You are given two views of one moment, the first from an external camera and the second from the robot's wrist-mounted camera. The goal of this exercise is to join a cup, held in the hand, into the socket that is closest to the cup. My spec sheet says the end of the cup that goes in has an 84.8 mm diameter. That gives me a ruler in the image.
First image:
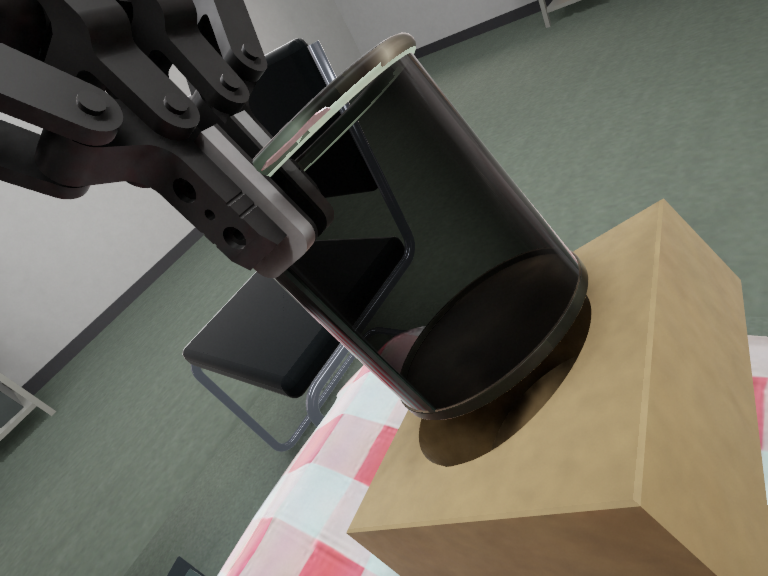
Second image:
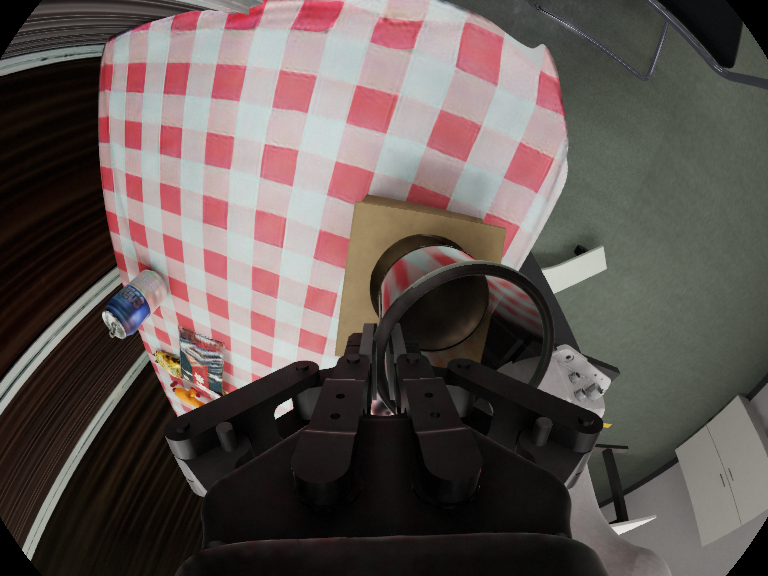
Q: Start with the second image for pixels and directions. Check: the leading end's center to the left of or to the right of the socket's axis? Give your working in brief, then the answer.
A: Leading end at [434, 299], socket at [425, 288]
Gap along the axis ≈ 12.7 mm
Pushed straight in, it lands at [431, 296]
Its miss has a component of 6.4 px to the right
Scale that way ≈ 1.26 px/mm
Offset = 6.4 / 1.26 = 5.1 mm
=> Right
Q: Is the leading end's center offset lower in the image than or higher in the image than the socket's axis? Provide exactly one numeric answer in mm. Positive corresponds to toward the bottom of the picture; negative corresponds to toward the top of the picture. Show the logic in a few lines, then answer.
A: Leading end at [434, 299], socket at [425, 288]
Gap along the axis ≈ 12.7 mm
Pushed straight in, it lands at [431, 296]
Its miss has a component of 8.1 px toward the bottom of the picture
Scale that way ≈ 1.26 px/mm
Offset = 8.1 / 1.26 = 6.4 mm
=> +6.4
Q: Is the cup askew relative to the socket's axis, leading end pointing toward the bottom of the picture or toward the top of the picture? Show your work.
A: Leading end at [434, 299]
50 mm back along its center line: [449, 324]
If it were straight, that would be at [451, 315]
The difference has a component of 9.3 px toward the bottom of the picture
At about 1.64 px/mm, that's 9.3 / 1.64 = 5.7 mm
Its rear end leans asin(5.7 / 50) = 7° that way, so its leading end points toward the top of the picture
=> Up
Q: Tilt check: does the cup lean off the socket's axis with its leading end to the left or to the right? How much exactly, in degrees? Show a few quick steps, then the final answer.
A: Leading end at [434, 299]
50 mm back along its center line: [449, 324]
If it were straight, that would be at [451, 315]
The difference has a component of 1.4 px to the left
At about 1.63 px/mm, that's 1.4 / 1.63 = 0.9 mm
Its rear end leans asin(0.9 / 50) = 1° that way, so its leading end points to the right
=> 1° right
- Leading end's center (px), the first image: [486, 330]
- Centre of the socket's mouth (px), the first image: [495, 368]
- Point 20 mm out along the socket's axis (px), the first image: [458, 334]
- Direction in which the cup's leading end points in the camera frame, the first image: [0.67, 0.71, 0.22]
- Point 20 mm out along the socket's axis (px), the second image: [430, 293]
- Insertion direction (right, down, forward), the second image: [-0.04, -0.15, 0.99]
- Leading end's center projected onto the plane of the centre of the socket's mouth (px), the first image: [509, 352]
